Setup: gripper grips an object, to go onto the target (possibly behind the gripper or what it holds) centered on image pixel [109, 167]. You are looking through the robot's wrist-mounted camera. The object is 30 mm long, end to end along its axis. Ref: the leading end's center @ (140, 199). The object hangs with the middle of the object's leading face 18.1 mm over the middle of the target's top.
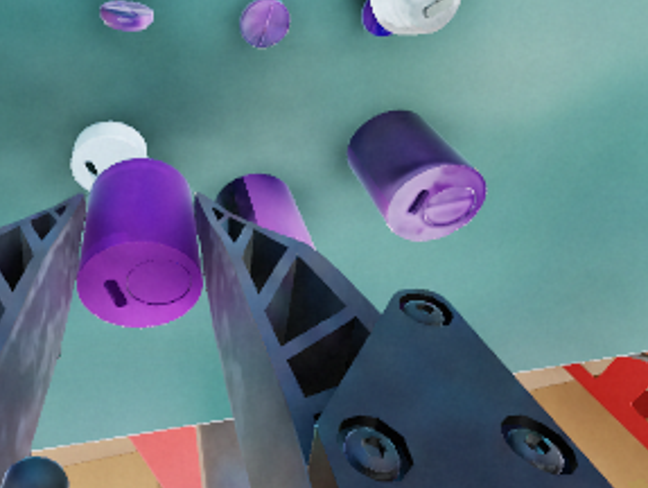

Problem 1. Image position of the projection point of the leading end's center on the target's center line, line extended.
(107, 206)

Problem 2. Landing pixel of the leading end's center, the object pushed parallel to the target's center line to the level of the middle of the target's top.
(139, 160)

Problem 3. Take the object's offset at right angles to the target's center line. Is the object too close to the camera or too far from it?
Too close

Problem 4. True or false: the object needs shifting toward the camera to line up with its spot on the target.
False
